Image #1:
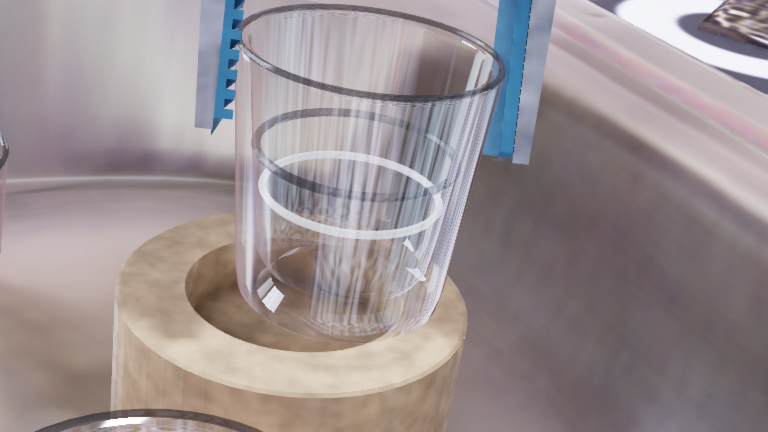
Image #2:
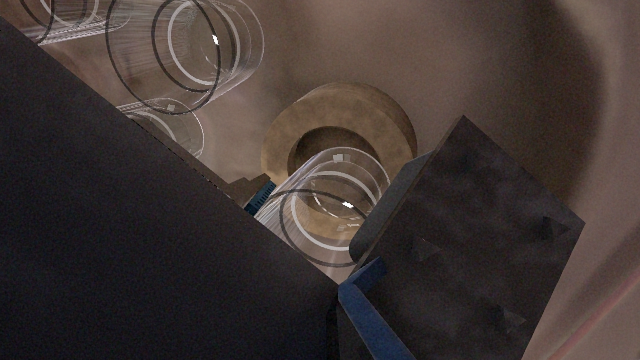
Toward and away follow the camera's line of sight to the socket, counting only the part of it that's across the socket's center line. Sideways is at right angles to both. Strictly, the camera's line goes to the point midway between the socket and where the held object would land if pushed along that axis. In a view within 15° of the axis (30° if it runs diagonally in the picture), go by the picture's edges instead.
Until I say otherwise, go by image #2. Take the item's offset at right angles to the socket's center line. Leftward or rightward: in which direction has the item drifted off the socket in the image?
Rightward
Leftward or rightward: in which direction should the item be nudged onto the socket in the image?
Leftward
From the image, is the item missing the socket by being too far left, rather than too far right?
No
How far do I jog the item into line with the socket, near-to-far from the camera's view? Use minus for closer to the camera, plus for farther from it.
-3 mm
